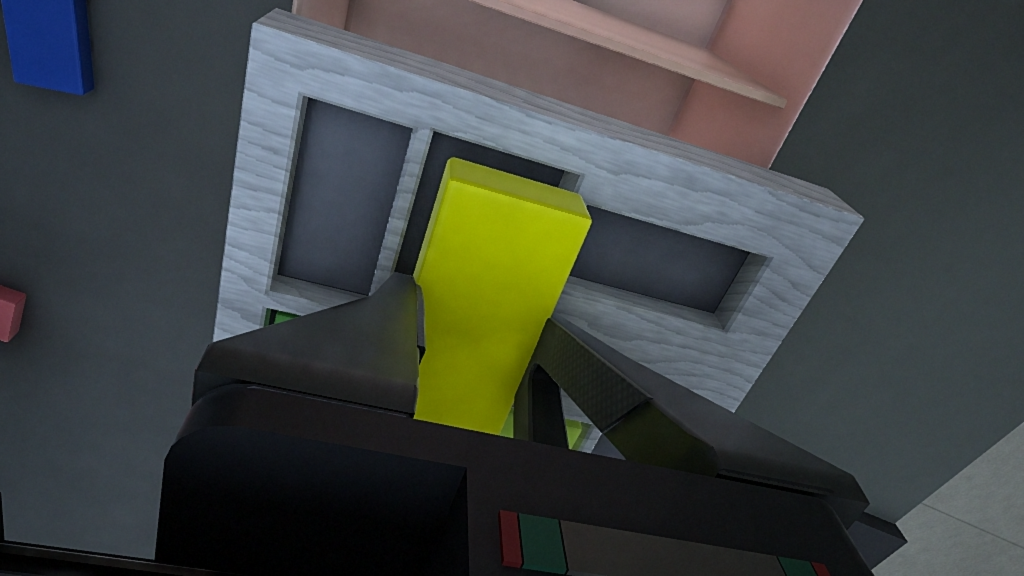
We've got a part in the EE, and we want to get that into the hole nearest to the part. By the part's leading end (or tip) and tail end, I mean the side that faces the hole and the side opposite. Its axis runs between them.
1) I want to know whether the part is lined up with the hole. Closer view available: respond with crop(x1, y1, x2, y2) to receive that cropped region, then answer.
crop(170, 0, 680, 510)
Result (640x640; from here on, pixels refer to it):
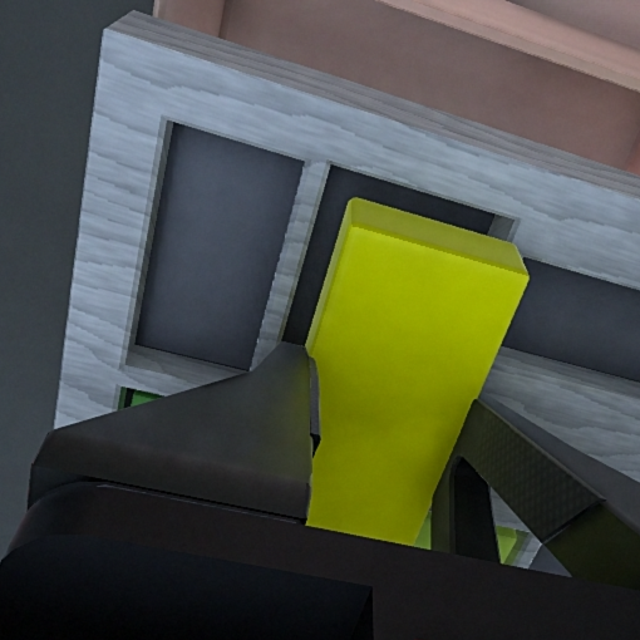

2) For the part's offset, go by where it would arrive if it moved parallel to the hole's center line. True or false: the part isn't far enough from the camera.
False

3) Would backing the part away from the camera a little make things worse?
Yes

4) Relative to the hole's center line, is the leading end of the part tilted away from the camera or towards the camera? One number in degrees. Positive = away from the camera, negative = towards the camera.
1

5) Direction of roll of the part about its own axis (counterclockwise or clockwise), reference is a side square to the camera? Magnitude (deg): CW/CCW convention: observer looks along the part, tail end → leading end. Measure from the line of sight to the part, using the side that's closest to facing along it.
clockwise, 20°

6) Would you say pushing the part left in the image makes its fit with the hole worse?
No

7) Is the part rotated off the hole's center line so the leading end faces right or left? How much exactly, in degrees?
left, 1°

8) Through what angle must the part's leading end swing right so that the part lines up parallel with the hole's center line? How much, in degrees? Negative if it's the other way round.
1
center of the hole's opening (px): (371, 350)
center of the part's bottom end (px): (382, 367)
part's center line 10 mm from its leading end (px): (384, 398)
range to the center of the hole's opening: 14.4 cm
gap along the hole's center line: 2.7 mm
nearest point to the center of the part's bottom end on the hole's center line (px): (371, 358)
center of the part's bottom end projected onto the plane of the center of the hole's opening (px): (382, 359)
